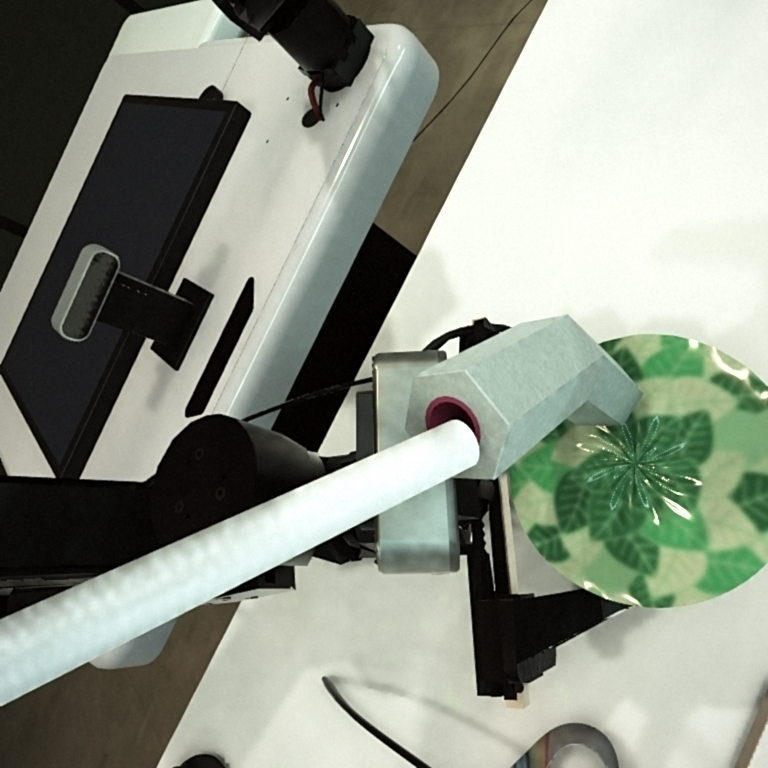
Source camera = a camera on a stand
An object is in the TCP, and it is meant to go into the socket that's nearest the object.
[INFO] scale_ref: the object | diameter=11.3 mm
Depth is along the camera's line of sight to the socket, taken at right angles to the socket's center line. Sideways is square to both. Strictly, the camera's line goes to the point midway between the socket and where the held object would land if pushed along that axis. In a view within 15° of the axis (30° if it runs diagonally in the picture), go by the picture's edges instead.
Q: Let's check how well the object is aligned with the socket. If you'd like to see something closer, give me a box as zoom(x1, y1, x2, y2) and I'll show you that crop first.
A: zoom(300, 310, 580, 590)
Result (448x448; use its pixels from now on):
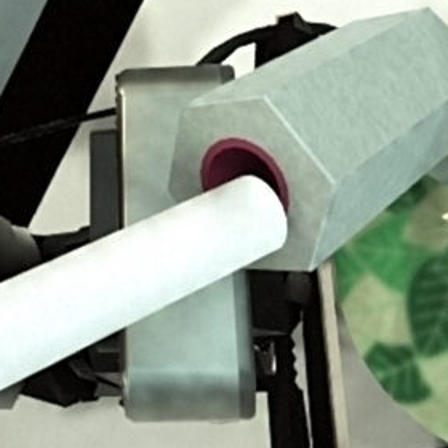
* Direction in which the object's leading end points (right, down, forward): [0.81, -0.30, 0.50]
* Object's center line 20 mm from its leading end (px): (145, 266)
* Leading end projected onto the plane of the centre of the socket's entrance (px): (273, 203)
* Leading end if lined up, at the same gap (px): (228, 197)
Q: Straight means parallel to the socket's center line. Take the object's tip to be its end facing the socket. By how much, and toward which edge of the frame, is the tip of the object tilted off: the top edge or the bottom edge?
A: 8° toward the bottom edge
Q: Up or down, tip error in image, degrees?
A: Down 8°
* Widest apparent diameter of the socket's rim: 87 px
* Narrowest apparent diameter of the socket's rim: 64 px
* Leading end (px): (258, 213)
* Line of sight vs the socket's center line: 42°
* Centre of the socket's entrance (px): (243, 187)
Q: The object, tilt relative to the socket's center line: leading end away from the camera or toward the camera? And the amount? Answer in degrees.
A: 13° toward
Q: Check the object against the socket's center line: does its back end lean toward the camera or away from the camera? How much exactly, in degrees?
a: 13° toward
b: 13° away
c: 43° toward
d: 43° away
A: b
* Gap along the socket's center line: 3.9 mm
